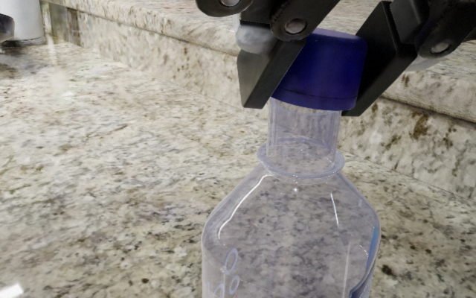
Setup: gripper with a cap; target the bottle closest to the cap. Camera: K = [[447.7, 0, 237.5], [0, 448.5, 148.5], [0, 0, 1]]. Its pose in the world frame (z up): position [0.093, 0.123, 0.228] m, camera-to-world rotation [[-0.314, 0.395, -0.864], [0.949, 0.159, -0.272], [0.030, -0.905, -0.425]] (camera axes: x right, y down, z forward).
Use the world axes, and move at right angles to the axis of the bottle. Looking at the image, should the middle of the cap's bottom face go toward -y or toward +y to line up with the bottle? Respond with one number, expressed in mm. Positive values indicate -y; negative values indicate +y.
+1
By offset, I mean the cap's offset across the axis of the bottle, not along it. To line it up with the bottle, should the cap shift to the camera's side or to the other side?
the other side
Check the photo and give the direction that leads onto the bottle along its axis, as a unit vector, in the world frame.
[0.00, 0.00, -1.00]
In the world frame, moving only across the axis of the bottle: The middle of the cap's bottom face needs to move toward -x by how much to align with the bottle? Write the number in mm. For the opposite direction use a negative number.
+2
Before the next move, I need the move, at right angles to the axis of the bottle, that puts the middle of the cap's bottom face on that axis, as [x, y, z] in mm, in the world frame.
[-2.4, -1.2, 0.0]
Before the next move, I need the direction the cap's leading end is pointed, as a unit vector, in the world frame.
[0.11, -0.08, -0.99]
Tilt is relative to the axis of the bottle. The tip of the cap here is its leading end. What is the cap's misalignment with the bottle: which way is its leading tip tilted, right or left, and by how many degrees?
Left, 6 degrees
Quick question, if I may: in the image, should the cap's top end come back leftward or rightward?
It should come back 6° leftward.
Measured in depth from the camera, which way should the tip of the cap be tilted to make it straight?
Away from the camera
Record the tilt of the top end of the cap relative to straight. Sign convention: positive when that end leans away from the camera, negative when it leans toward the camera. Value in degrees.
5°
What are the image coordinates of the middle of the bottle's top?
(305, 102)
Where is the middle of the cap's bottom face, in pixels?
(308, 97)
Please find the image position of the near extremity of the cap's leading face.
(308, 108)
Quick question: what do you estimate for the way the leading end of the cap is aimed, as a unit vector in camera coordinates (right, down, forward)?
[-0.14, 0.93, 0.35]
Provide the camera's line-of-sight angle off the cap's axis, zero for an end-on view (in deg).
77
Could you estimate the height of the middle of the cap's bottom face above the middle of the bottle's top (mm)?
3
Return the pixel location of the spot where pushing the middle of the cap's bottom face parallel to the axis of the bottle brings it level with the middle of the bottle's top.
(307, 104)
